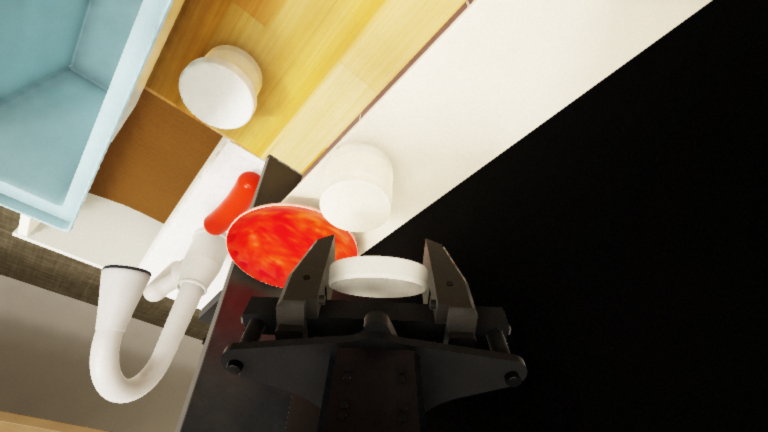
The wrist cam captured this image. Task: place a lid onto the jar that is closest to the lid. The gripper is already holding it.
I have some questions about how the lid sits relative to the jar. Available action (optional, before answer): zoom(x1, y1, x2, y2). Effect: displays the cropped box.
zoom(280, 150, 480, 350)
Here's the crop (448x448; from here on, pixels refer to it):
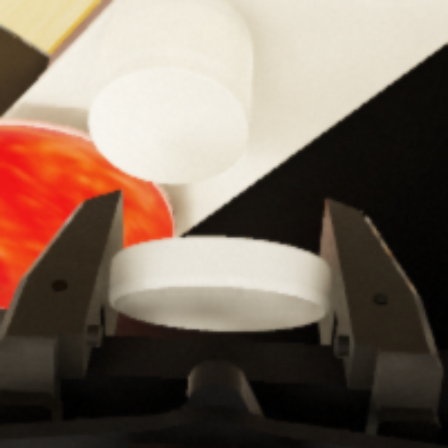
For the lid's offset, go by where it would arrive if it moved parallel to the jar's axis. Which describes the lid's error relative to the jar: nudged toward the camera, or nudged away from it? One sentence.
It's nudged toward the camera.
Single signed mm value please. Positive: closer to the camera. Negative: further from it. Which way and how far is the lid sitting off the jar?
3.6
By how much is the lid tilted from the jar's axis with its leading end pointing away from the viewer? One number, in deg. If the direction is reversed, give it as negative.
-22
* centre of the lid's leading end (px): [221, 268]
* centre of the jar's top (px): [168, 131]
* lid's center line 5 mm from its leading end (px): [220, 292]
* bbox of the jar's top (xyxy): [89, 70, 248, 184]
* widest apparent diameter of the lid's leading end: 220 px
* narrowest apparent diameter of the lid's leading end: 57 px
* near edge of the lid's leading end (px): [229, 236]
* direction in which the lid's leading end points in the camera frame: [0.04, -0.92, 0.39]
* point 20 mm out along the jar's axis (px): [161, 192]
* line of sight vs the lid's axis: 75°
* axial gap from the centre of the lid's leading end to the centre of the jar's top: 42.3 mm
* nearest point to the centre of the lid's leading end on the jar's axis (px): [151, 273]
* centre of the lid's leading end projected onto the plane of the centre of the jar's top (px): [228, 125]
